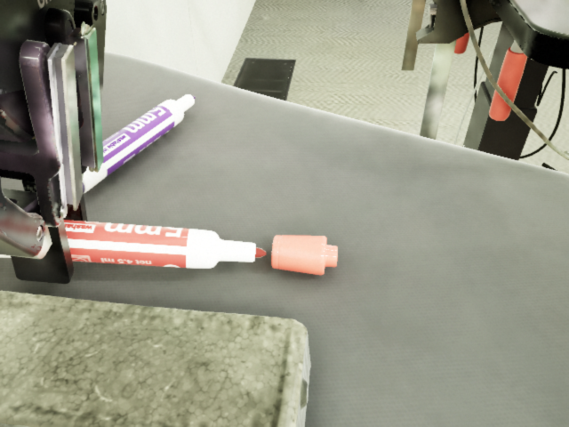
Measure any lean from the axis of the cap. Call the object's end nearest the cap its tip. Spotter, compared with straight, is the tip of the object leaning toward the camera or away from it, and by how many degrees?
Away from the camera, 12°
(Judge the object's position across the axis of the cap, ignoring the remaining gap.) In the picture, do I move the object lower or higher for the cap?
Move it higher in the picture.
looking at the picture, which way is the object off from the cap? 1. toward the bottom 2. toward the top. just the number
1
